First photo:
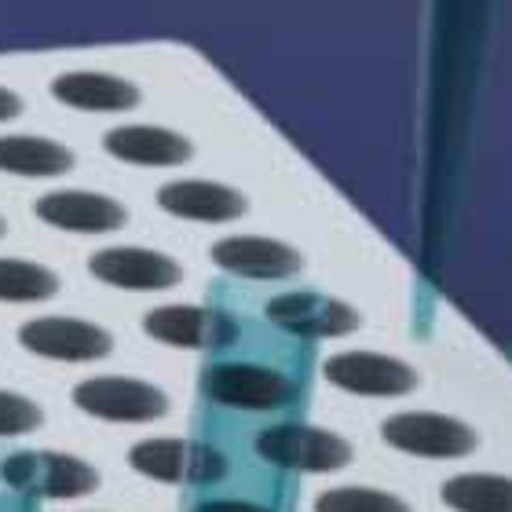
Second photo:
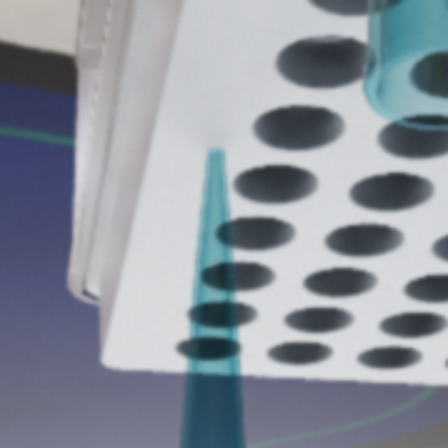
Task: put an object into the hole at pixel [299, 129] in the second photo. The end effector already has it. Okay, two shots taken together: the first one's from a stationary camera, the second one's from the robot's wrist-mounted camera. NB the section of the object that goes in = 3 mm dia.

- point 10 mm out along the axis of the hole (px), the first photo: (387, 256)

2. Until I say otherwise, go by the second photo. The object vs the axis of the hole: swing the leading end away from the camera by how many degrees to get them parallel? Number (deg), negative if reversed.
2

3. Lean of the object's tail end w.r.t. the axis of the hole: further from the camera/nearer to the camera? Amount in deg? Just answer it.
2° further
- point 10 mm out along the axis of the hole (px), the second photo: (299, 244)
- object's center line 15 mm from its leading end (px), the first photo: (441, 161)
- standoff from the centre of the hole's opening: 0.2 mm
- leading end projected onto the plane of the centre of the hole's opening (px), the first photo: (420, 341)
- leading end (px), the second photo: (215, 151)
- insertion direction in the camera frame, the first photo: [-0.10, 0.90, 0.41]

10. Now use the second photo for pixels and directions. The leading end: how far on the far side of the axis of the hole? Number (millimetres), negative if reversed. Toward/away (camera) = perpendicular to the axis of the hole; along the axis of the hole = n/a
3.3

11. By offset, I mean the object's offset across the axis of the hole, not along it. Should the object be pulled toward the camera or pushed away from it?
pulled
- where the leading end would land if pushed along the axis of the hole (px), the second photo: (215, 148)
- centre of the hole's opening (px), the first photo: (371, 373)
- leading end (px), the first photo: (420, 338)
